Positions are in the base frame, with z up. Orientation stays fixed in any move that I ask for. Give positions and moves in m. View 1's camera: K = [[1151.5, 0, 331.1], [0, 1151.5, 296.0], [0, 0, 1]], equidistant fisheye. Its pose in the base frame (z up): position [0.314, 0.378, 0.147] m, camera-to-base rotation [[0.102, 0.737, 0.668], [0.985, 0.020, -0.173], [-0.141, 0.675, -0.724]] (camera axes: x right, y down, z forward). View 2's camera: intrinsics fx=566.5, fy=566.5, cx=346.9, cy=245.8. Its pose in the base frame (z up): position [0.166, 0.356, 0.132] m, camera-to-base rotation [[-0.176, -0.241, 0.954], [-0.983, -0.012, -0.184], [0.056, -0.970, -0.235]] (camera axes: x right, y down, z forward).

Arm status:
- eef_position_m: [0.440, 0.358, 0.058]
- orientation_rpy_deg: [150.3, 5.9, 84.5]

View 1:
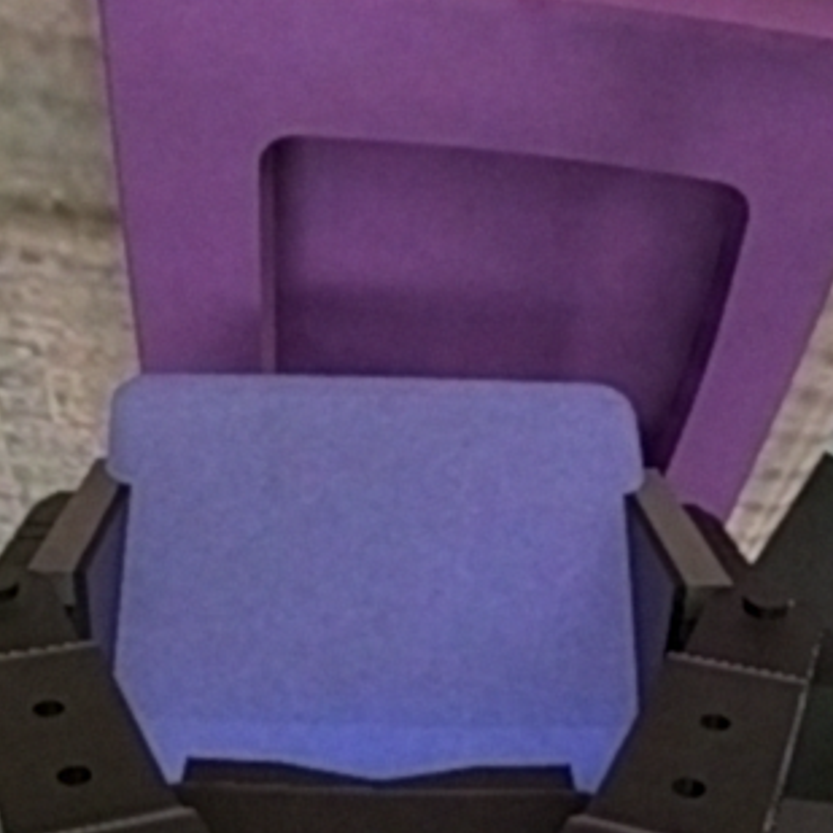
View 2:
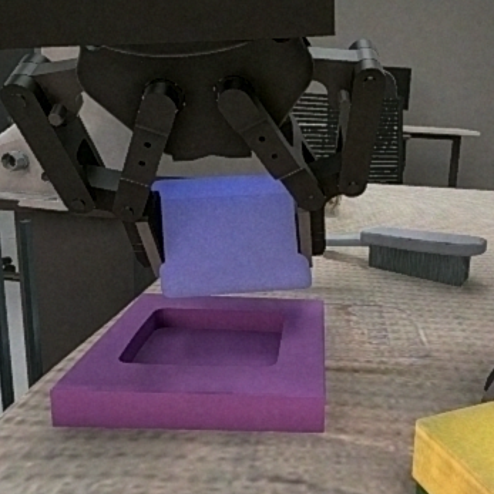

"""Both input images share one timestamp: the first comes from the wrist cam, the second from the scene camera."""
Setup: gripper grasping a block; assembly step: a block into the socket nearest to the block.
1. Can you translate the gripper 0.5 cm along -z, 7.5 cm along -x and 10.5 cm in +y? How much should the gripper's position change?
[-0.075, 0.105, -0.005]
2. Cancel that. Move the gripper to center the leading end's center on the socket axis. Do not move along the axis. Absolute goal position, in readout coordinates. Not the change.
[0.429, 0.375, 0.058]
